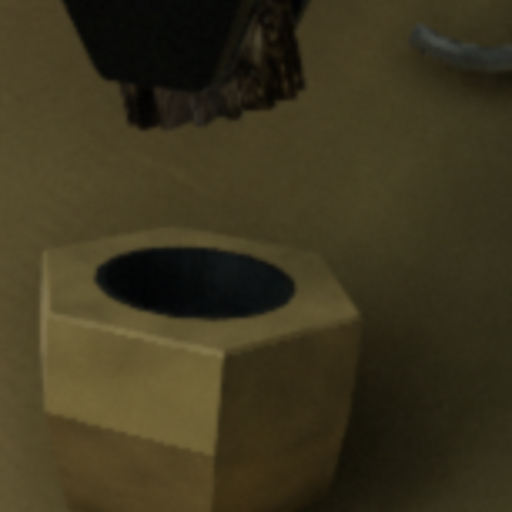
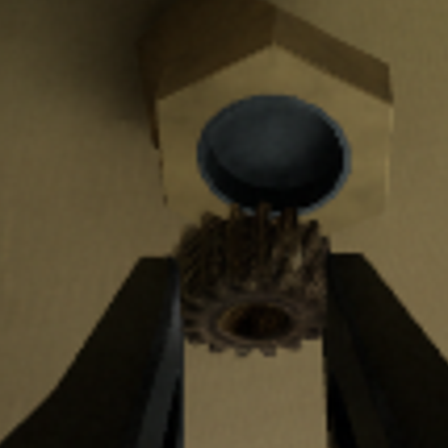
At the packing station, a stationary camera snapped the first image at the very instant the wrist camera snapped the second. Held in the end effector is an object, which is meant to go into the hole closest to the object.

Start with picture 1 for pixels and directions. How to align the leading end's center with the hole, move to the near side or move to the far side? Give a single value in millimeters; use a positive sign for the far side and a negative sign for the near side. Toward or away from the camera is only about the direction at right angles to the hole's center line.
-1.5

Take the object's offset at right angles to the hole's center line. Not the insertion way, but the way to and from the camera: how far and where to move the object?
1.5 mm closer to the camera

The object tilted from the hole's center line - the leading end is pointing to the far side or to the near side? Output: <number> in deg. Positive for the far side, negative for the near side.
0

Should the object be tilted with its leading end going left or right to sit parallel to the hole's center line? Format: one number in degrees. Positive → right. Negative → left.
-15
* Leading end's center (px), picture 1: [216, 103]
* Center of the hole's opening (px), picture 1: [195, 280]
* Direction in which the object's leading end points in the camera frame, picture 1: [0.23, 0.93, 0.30]
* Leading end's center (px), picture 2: [251, 248]
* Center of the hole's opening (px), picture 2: [273, 159]
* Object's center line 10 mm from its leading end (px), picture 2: [253, 315]
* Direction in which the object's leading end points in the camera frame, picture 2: [-0.04, -0.71, 0.70]
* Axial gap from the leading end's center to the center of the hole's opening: 21.2 mm
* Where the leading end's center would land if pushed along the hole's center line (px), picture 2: [261, 156]
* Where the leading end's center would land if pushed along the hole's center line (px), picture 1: [204, 276]

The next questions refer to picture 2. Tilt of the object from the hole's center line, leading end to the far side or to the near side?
Near side

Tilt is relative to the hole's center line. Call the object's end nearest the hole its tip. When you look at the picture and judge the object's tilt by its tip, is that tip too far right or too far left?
The tip is too far left.

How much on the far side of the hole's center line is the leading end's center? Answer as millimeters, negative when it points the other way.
-0.3
